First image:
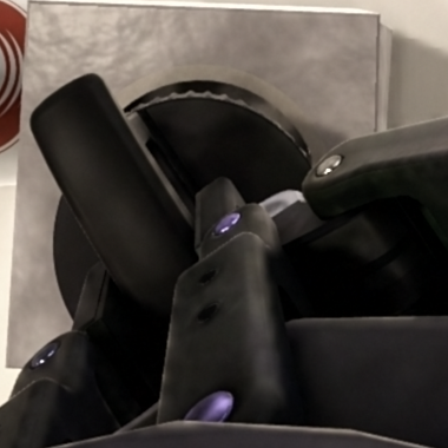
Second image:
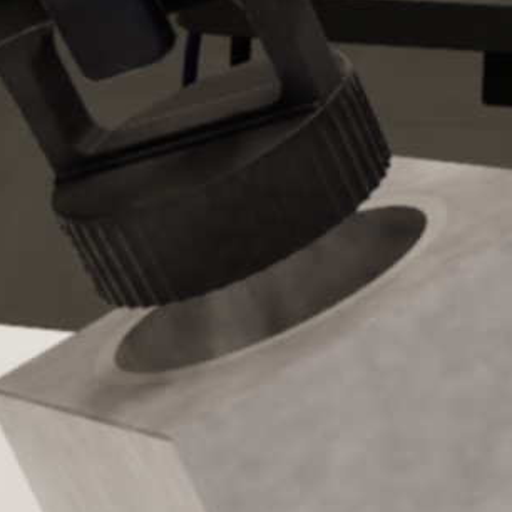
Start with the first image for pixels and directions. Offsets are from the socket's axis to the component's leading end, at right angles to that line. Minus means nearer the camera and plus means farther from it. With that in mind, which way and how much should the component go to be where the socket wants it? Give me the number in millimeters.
+1 mm
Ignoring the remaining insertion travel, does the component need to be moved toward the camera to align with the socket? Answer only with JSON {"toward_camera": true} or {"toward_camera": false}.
{"toward_camera": false}
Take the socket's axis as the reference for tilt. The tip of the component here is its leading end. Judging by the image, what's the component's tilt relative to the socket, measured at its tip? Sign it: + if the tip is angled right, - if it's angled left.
-2°
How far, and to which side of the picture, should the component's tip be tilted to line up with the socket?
2° to the right
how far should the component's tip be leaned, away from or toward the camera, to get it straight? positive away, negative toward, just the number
-4°
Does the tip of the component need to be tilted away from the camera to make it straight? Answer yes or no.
no
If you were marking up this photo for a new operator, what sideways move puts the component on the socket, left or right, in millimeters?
Right, 1 mm
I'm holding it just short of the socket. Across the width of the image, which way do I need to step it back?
To the right.
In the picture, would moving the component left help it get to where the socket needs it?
No
